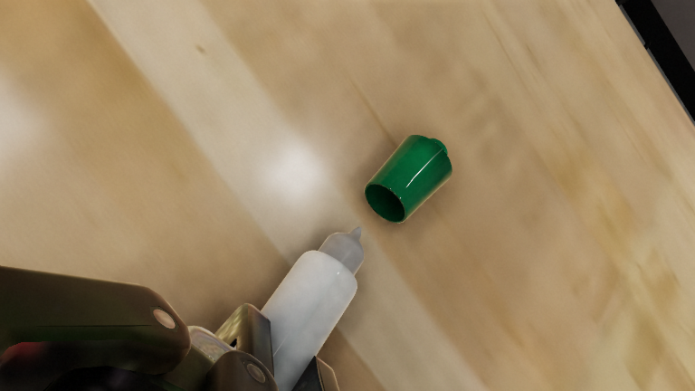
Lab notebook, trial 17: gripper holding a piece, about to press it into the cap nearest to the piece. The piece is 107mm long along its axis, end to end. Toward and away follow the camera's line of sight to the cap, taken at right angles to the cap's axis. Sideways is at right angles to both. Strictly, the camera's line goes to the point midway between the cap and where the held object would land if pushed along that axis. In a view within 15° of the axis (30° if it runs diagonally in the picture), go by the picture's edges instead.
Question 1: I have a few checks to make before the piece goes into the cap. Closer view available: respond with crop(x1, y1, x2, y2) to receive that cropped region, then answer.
crop(240, 130, 480, 370)
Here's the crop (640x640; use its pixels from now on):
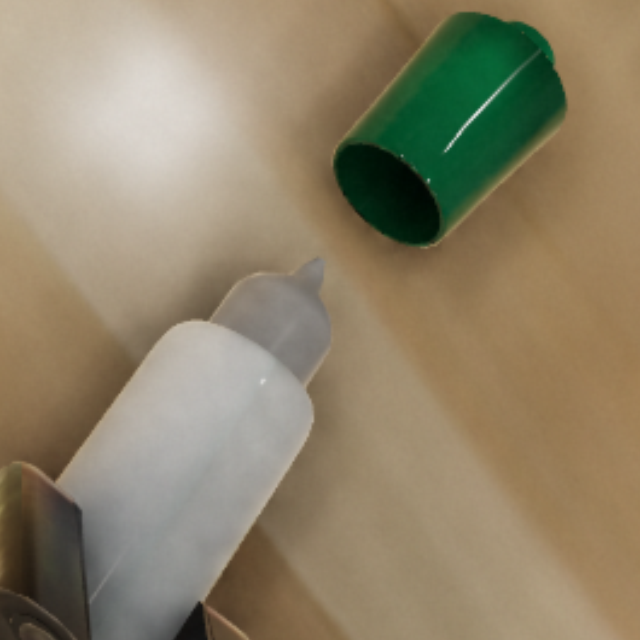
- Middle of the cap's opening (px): [387, 194]
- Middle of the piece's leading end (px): [320, 260]
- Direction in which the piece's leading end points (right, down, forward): [0.51, -0.71, 0.48]
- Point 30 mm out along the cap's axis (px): [207, 384]
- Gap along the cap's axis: 10.5 mm
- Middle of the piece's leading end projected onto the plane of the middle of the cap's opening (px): [379, 198]
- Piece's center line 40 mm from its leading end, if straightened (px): [56, 538]
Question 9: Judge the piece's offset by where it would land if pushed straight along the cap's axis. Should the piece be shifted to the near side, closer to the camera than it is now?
Yes
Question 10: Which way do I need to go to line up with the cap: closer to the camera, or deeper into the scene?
Closer to the camera.
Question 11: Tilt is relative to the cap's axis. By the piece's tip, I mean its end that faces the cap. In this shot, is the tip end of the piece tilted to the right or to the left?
It's tilted to the left.
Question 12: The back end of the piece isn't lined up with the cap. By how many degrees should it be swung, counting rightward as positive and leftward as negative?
-8°
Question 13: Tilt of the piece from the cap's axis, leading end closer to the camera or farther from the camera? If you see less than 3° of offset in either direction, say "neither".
neither
